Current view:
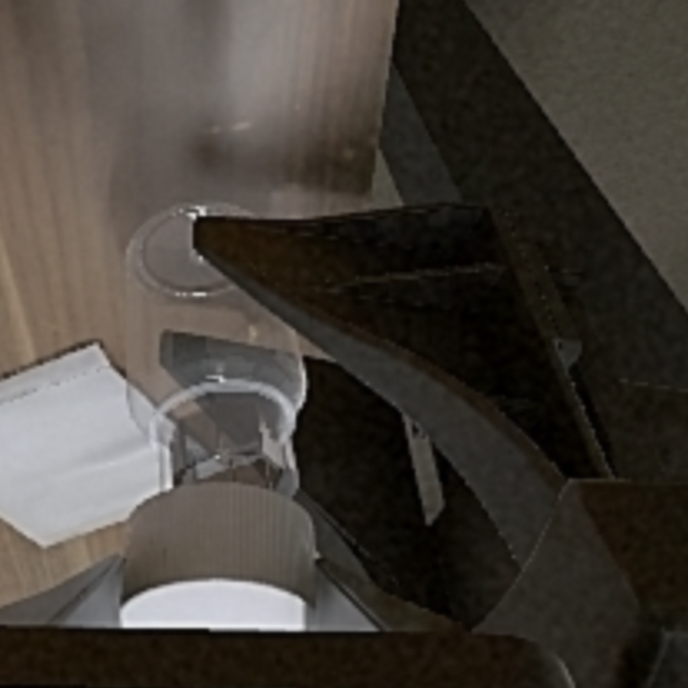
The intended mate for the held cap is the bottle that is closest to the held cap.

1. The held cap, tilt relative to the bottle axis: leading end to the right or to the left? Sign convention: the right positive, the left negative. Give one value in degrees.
7

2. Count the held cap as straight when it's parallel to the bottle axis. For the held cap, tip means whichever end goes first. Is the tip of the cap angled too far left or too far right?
Too far right

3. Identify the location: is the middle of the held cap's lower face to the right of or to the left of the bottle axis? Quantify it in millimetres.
left, 3.1 mm

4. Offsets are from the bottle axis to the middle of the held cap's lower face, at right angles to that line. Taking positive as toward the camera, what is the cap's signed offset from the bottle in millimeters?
+17.4 mm

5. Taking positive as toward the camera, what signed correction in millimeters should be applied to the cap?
-17.4 mm

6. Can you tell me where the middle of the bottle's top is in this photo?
(228, 480)

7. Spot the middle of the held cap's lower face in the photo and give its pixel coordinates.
(219, 530)

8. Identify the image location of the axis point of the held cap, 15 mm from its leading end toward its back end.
(218, 608)

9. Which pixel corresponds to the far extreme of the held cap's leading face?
(225, 572)

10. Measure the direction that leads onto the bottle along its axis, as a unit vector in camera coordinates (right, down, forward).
[-0.11, -0.66, 0.75]

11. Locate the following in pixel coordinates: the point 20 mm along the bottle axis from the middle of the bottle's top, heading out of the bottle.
(238, 566)

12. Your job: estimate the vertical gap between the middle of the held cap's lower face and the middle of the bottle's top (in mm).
20.4 mm

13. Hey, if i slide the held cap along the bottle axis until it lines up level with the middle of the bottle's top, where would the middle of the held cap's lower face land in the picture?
(210, 440)

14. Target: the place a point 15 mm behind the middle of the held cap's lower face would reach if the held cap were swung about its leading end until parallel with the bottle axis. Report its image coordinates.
(228, 608)
